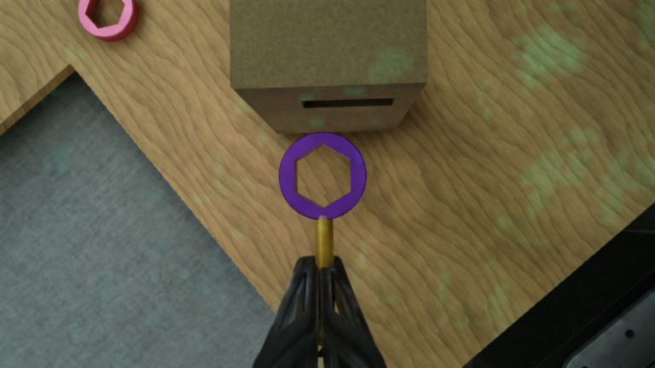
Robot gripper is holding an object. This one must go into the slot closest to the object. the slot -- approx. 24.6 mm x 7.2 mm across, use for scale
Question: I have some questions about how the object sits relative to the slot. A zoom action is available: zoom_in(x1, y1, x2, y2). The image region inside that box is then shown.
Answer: zoom_in(170, 30, 450, 310)
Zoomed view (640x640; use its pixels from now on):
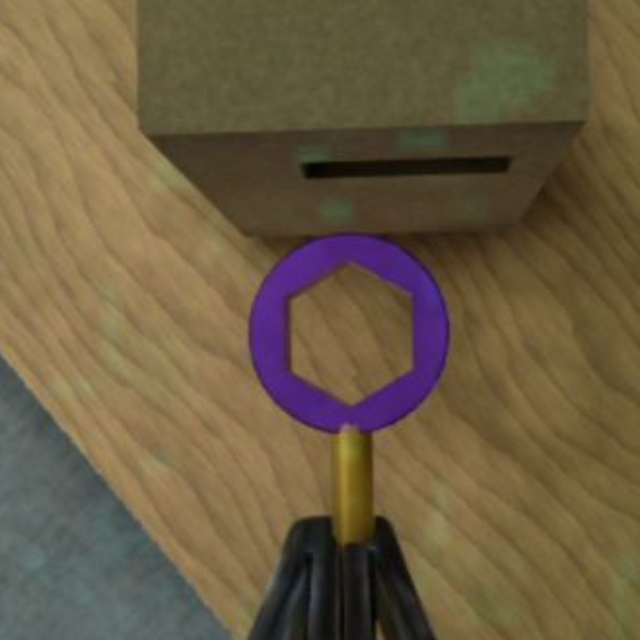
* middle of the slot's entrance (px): (405, 167)
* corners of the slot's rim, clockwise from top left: (297, 162), (515, 155), (507, 172), (304, 178)
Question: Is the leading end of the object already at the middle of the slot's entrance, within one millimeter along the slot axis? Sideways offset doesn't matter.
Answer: no
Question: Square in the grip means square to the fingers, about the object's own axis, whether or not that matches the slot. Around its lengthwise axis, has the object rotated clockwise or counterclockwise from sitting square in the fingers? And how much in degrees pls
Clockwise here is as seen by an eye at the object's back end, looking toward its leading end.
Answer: 6° counterclockwise
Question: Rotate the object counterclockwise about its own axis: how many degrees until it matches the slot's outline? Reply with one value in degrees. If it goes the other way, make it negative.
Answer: -3
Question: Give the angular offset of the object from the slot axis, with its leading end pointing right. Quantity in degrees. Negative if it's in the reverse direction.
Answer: 0
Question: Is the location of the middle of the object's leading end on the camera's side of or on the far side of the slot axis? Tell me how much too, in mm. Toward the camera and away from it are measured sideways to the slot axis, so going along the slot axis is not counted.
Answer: 5 mm to the camera's side
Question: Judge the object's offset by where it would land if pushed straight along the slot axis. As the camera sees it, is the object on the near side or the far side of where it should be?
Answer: the near side
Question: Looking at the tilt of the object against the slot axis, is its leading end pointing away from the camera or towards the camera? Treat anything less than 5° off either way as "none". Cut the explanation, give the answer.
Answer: none
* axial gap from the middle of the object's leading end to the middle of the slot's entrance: 9 mm
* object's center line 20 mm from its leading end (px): (350, 415)
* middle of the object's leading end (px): (348, 235)
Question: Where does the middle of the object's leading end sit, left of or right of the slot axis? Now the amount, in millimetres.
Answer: 7 mm left
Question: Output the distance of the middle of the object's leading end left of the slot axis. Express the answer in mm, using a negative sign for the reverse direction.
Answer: 7
